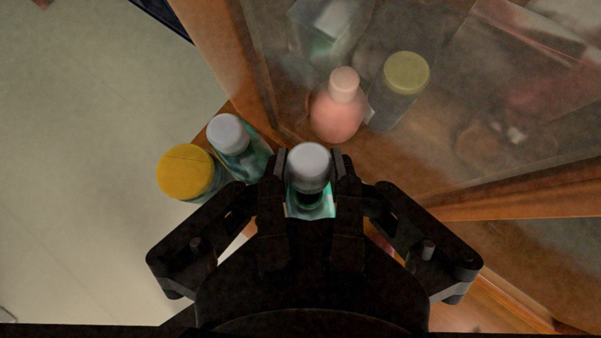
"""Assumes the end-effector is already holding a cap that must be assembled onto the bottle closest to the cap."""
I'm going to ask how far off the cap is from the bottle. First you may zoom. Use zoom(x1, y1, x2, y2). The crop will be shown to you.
zoom(250, 100, 360, 210)
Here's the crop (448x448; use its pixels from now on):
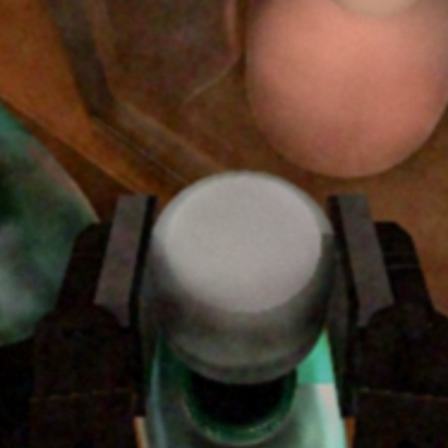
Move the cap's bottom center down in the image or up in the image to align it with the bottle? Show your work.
Bottom at (241, 305), bottle at (238, 375)
Gap along the axis ≈ 6.5 mm
Pushed straight on, it lands at (241, 312)
Its miss has a component of 63.4 px up in the image
Scale that way ≈ 5.23 px/mm
Offset = 63.4 / 5.23 = 12.1 mm
Final answer: Down
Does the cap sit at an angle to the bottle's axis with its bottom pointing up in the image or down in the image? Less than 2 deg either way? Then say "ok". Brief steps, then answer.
Bottom at (241, 305)
20 mm back along its center line: (242, 253)
If it were straight, that would be at (242, 280)
The difference has a component of 27.0 px up in the image
At about 5.89 px/mm, that's 27.0 / 5.89 = 4.6 mm
Its tail end leans asin(4.6 / 20) = 13° that way, so its bottom points down in the image
Final answer: Down
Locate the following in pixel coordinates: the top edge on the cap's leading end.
(241, 231)
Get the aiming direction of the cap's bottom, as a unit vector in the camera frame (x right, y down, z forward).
[0.02, 0.45, 0.90]
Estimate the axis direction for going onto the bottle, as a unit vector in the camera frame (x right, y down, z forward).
[0.03, 0.23, 0.97]
